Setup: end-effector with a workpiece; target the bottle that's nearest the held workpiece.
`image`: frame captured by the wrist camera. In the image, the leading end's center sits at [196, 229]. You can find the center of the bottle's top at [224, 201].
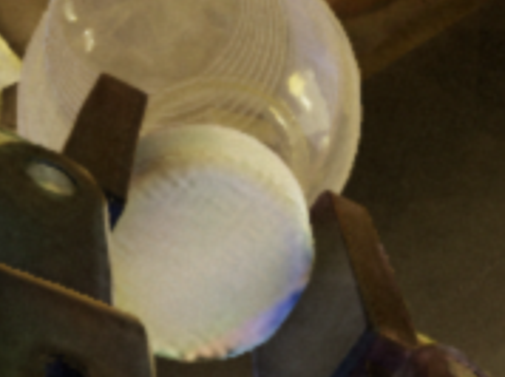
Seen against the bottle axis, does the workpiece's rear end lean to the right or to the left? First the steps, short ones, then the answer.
Leading end at [196, 229]
10 mm back along its center line: [196, 264]
If it were straight, that would be at [205, 263]
The difference has a component of 9.4 px to the left
At about 8.32 px/mm, that's 9.4 / 8.32 = 1.1 mm
Its rear end leans asin(1.1 / 10) = 6° that way, so its leading end points to the right
Final answer: left
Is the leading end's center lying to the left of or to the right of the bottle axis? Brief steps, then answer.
Leading end at [196, 229], bottle at [224, 201]
Gap along the axis ≈ 9.7 mm
Pushed straight on, it lands at [188, 201]
Its miss has a component of 34.7 px to the left
Scale that way ≈ 7.11 px/mm
Offset = 34.7 / 7.11 = 4.9 mm
Final answer: left
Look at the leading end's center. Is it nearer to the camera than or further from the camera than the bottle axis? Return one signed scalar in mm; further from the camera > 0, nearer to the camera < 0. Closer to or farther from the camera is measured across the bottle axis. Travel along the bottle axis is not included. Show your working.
Leading end at [196, 229], bottle at [224, 201]
Gap along the axis ≈ 9.7 mm
Pushed straight on, it lands at [188, 201]
Its miss has a component of 11.4 px nearer to the camera
Scale that way ≈ 6.53 px/mm
Offset = 11.4 / 6.53 = 1.7 mm
Final answer: -1.7
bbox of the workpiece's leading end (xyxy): [85, 123, 307, 325]
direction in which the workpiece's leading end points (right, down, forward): [-0.05, -0.38, 0.92]
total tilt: 7 deg
